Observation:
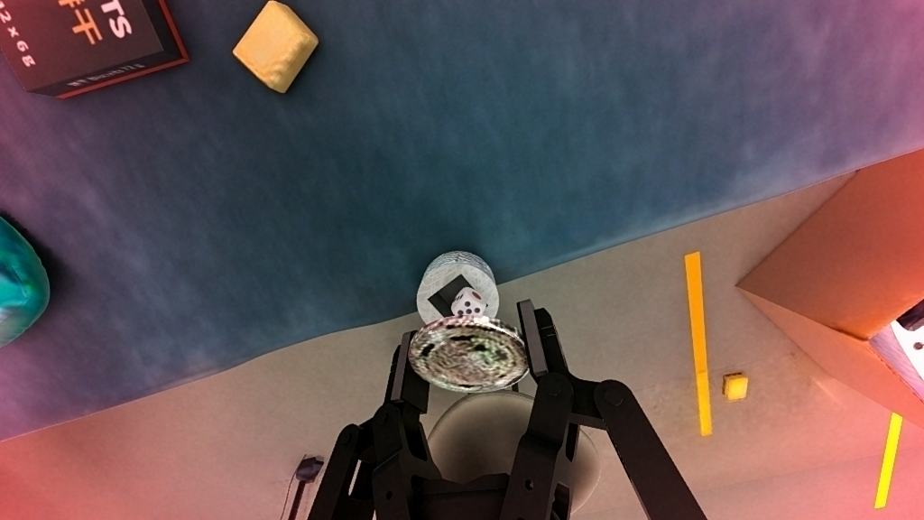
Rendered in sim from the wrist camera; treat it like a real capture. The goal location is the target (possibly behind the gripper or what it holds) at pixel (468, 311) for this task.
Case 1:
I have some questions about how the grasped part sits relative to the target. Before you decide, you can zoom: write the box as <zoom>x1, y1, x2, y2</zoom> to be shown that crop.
<zoom>390, 240, 570, 420</zoom>
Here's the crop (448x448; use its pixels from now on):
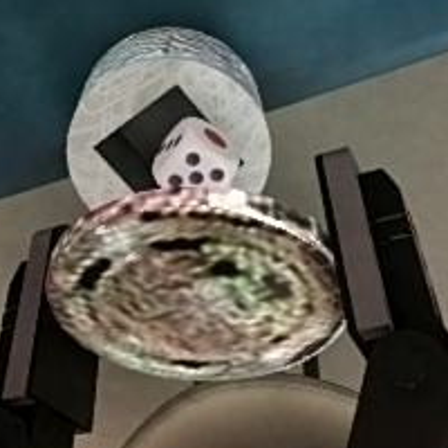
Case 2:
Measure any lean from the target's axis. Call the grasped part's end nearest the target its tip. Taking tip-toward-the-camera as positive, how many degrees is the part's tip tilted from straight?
19 degrees
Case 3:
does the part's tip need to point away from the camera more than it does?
yes
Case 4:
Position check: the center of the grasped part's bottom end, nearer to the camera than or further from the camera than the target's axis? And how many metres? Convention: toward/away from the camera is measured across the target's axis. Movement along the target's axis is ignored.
0.000 m
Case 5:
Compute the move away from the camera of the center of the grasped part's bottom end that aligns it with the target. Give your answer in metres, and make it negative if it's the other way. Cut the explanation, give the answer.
0.000
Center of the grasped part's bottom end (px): (199, 288)
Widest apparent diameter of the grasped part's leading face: 304 px
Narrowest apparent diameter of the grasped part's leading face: 178 px
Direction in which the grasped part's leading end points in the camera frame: [0.04, -0.61, 0.79]
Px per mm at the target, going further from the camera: 3.5
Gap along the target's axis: 0.044 m
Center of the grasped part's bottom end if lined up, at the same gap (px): (198, 286)
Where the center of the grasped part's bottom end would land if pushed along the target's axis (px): (196, 178)
